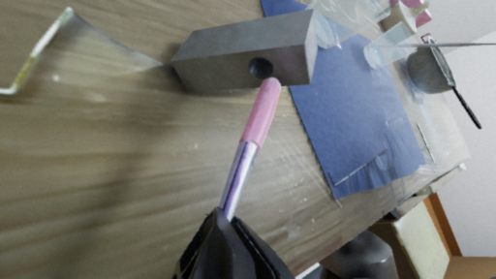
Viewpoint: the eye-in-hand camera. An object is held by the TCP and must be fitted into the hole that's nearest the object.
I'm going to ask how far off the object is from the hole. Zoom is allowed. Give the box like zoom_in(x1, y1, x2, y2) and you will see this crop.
zoom_in(230, 60, 330, 160)
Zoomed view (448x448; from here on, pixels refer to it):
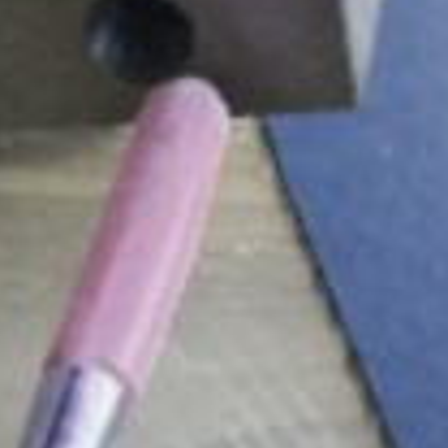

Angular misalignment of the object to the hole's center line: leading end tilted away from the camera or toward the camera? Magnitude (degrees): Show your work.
If it were straight, the object would be seen about 41° from end-on
It's seen about 42° from end-on
Its tail end leans 42 - 41 = 1° away from the camera, so its leading end points toward the camera
=> Toward, 1°

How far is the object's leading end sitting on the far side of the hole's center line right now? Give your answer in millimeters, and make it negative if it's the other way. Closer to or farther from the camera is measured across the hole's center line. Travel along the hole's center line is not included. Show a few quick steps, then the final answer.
Leading end at (193, 96), hole at (139, 37)
Gap along the axis ≈ 5.4 mm
Pushed straight in, it lands at (202, 67)
Its miss has a component of 5.7 px away from the camera
Scale that way ≈ 6.66 px/mm
Offset = 5.7 / 6.66 = 0.9 mm
=> 0.9

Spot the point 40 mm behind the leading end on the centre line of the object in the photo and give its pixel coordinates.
(98, 358)

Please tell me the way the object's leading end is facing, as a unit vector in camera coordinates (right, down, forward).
[0.29, -0.78, 0.55]

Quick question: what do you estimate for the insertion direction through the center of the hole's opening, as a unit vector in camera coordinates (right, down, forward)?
[0.27, -0.77, 0.57]

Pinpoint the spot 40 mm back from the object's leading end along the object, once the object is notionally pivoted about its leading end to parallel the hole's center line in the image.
(107, 356)

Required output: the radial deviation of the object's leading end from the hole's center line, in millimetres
8.6 mm
